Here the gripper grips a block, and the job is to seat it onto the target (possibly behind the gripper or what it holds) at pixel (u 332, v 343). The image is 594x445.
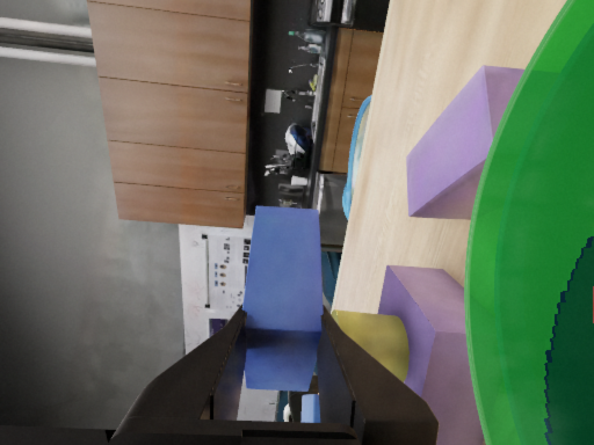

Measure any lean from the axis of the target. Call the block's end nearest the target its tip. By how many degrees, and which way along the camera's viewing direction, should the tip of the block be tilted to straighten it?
2° away from the camera

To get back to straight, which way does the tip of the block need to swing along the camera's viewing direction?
Away from the camera

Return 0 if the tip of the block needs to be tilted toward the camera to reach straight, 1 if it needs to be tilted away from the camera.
1

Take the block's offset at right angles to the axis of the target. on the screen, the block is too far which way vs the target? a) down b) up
b

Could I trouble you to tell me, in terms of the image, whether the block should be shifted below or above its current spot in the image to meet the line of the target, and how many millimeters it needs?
Below, 23.3 mm

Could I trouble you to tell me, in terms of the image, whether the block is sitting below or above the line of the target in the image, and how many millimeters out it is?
Above, 23.3 mm
